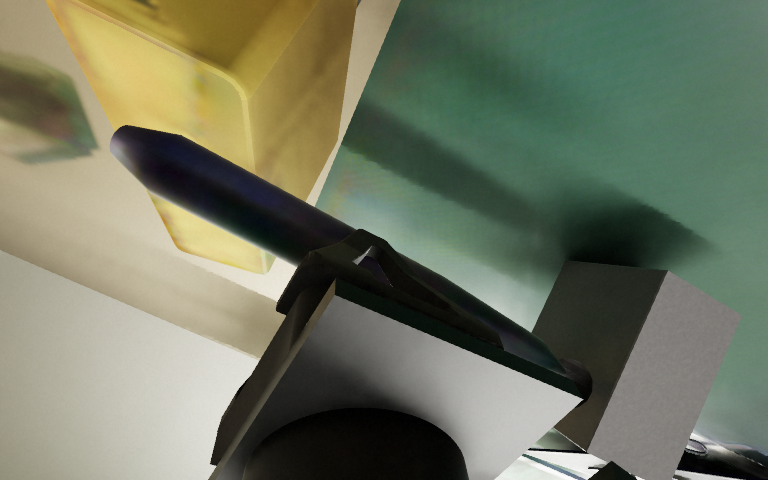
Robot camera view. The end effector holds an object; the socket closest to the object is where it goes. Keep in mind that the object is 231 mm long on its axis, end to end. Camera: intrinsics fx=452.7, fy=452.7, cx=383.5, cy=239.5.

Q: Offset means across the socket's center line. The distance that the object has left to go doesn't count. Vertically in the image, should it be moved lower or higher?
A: Lower
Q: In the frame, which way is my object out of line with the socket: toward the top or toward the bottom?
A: top
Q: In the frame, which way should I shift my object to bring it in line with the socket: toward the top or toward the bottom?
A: bottom
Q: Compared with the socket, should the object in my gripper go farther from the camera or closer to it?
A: It should go farther from the camera.
